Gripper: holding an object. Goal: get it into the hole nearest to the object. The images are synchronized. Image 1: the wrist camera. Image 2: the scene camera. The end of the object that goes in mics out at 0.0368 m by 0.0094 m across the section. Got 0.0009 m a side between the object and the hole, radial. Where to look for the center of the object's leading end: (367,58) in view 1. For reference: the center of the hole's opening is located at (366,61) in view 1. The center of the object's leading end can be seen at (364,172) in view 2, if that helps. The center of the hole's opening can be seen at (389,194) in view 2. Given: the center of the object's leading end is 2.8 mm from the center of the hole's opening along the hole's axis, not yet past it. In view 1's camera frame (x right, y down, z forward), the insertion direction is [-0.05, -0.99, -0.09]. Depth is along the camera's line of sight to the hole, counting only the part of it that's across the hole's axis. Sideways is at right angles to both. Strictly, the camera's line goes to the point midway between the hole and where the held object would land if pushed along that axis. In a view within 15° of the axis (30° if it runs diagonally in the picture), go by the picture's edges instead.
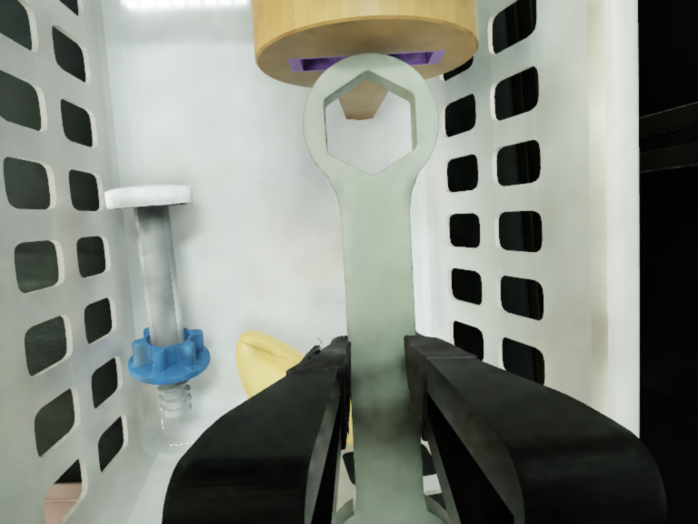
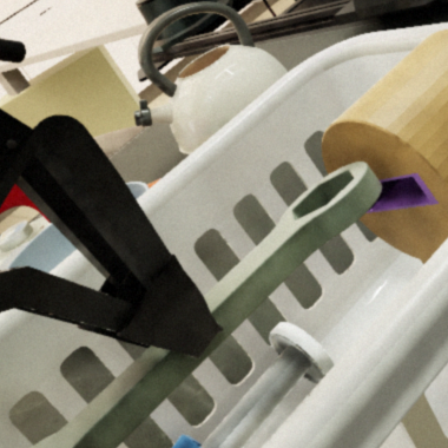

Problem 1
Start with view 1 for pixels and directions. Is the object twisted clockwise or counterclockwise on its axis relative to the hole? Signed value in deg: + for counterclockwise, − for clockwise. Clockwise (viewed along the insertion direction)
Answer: -1
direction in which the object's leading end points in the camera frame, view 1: [-0.05, -1.00, -0.09]

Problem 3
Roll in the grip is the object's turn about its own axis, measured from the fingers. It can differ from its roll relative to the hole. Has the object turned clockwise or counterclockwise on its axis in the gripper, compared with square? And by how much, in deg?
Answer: 0°
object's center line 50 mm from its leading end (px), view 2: (266,265)
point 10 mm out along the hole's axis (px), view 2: (372,212)

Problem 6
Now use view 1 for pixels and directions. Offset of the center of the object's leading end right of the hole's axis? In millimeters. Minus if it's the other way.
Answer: 0
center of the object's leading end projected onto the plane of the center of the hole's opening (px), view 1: (366,47)

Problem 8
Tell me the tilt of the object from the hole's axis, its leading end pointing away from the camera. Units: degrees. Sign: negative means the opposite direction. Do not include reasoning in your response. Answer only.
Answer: 0
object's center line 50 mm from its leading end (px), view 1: (375,239)

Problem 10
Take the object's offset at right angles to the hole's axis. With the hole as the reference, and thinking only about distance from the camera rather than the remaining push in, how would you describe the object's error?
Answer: Closer to the camera than the target

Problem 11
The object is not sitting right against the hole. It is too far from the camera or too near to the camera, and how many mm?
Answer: Too near to the camera, by 13 mm.

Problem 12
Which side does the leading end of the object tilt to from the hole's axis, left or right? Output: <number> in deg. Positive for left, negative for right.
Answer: 0
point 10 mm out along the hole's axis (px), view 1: (367,95)
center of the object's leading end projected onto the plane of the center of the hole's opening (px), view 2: (369,167)

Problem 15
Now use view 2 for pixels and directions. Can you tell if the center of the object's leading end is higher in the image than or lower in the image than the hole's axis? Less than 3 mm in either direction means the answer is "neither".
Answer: higher

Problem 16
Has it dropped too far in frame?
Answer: No
